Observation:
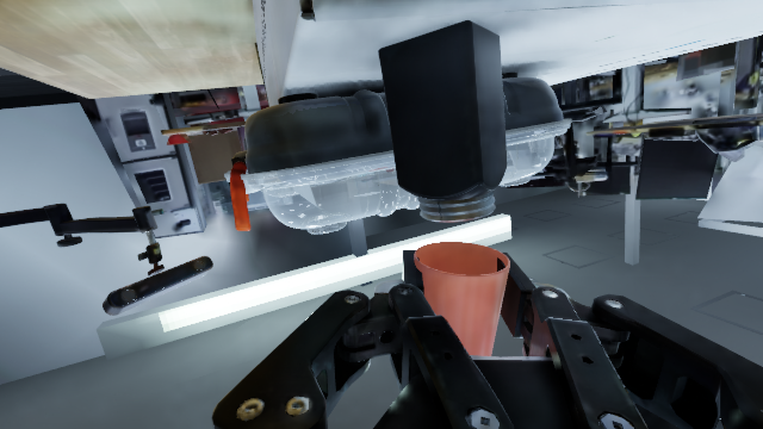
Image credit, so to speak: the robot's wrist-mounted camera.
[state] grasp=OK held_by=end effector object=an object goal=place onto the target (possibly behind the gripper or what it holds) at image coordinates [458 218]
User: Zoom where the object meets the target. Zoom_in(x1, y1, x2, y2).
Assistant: zoom_in(380, 150, 590, 360)
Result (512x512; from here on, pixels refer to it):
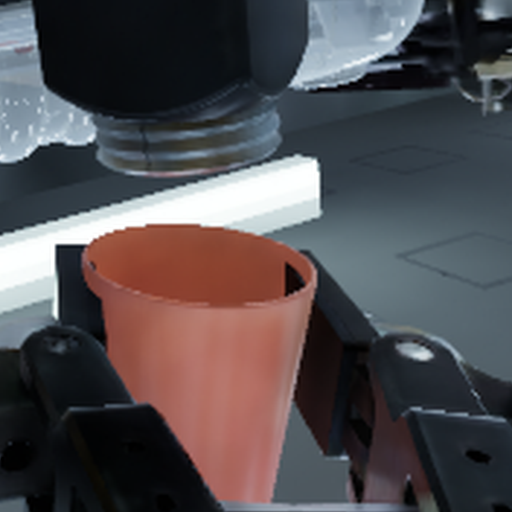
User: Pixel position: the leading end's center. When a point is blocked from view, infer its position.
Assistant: [196, 257]
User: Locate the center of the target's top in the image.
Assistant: [190, 165]
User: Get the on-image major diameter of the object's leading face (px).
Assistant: 236
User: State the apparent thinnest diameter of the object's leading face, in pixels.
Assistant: 79
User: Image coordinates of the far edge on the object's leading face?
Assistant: [193, 222]
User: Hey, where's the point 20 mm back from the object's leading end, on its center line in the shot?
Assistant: [191, 360]
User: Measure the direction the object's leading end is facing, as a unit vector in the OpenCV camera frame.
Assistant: [0.00, -0.97, -0.23]
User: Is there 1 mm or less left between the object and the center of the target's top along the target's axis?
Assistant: no
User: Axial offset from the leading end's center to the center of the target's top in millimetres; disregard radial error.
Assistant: 16.9 mm
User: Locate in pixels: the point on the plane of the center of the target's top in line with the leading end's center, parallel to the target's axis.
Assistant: [187, 164]
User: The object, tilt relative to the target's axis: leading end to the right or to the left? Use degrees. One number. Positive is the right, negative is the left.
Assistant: 8
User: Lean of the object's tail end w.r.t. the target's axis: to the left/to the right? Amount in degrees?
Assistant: 8° left
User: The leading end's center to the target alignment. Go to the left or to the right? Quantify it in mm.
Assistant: 0.4 mm right
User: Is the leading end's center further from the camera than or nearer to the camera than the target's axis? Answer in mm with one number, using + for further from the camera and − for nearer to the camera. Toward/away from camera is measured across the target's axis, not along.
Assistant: 0.8
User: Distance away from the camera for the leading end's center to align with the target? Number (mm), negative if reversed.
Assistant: -0.8
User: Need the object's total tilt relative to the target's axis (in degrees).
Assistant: 8
